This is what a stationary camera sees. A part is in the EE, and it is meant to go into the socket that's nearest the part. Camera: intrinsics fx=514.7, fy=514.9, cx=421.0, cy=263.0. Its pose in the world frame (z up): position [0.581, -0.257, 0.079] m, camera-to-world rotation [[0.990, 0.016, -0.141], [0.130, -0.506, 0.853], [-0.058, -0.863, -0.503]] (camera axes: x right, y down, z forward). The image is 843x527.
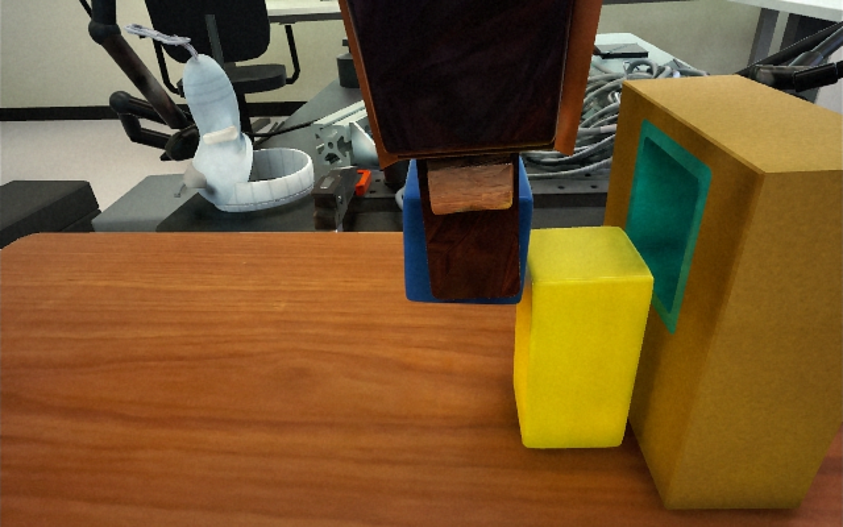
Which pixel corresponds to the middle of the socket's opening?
[657, 221]
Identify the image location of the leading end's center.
[522, 227]
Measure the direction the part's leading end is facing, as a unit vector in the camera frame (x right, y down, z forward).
[1.00, 0.03, -0.05]
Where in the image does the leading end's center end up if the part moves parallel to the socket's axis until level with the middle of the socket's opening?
[657, 221]
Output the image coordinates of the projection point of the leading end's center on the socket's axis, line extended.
[521, 226]
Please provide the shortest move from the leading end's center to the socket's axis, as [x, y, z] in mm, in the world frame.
[0.0, 0.4, 0.0]
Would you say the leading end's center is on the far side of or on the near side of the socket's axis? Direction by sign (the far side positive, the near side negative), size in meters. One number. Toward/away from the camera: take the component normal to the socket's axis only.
-0.0004
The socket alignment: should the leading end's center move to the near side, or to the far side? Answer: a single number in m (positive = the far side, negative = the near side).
0.0004
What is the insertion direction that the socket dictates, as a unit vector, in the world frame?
[0.99, 0.10, 0.00]
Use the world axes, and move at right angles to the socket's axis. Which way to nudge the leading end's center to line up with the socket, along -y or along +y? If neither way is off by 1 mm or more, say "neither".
neither
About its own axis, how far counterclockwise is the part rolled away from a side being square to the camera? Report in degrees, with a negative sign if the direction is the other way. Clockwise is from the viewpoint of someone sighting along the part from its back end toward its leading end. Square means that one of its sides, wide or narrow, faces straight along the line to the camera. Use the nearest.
-28
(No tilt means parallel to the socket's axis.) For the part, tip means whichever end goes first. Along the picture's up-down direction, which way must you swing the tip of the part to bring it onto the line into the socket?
Upward
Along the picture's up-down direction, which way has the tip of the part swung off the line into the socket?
Downward
